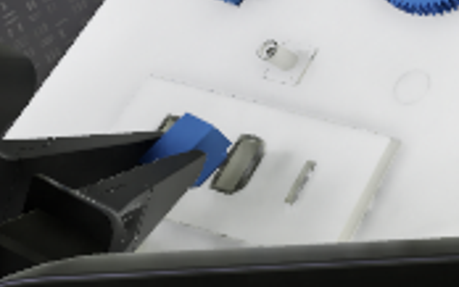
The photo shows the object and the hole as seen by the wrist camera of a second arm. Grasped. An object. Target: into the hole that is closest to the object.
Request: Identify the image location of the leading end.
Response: (205, 167)
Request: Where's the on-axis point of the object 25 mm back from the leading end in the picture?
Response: (177, 144)
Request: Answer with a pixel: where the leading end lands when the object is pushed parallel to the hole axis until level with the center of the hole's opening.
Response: (232, 178)
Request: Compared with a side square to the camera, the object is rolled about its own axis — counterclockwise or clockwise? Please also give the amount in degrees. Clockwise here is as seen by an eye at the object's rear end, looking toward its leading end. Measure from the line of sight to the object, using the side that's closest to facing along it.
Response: Counterclockwise, 10°
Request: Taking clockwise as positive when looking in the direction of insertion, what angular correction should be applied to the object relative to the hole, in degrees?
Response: -9°
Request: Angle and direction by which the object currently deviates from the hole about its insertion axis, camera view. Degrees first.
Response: 9° clockwise
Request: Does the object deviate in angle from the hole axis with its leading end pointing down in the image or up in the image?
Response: Down
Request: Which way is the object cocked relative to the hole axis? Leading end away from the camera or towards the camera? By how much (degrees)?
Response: Away, 11°
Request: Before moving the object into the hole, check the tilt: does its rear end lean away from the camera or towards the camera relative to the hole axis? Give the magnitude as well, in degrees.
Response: Towards, 11°
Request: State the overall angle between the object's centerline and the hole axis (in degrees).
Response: 14°
